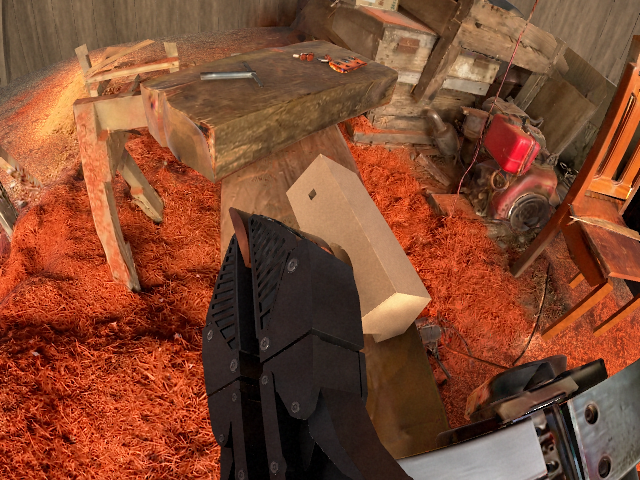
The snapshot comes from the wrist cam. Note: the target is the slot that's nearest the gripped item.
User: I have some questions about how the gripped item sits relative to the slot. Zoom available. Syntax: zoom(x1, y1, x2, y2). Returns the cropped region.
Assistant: zoom(180, 190, 400, 410)
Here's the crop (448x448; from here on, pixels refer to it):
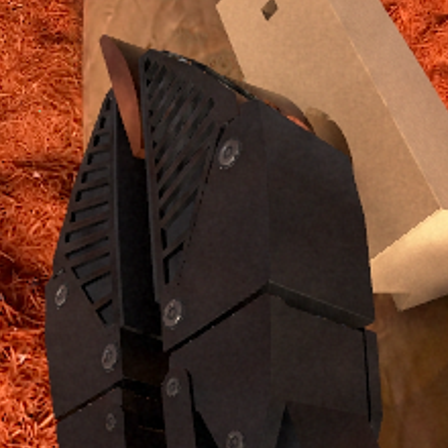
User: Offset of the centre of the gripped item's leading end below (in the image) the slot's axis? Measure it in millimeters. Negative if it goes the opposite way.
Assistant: -0.9
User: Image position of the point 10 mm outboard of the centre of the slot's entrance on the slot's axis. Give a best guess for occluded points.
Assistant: [313, 140]
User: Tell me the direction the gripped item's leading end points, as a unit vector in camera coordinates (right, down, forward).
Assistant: [0.59, 0.19, 0.78]
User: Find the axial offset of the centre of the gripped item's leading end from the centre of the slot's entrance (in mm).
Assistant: 15.4 mm
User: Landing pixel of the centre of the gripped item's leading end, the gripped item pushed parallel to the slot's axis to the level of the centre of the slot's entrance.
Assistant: [338, 144]
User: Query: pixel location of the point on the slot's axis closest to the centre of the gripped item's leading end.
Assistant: [302, 137]
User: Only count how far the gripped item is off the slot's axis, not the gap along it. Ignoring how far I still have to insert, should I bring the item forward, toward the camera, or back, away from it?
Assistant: I should bring it back.
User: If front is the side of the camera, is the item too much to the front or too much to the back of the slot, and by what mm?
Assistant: Too much to the front, 2.0 mm.
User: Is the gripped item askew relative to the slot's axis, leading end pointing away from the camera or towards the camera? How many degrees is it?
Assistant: Away, 9 degrees
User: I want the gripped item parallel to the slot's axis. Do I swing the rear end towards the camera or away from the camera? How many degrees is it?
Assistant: Away, 9 degrees
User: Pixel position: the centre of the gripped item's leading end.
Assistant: [307, 135]
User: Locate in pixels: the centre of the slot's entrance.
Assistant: [333, 145]
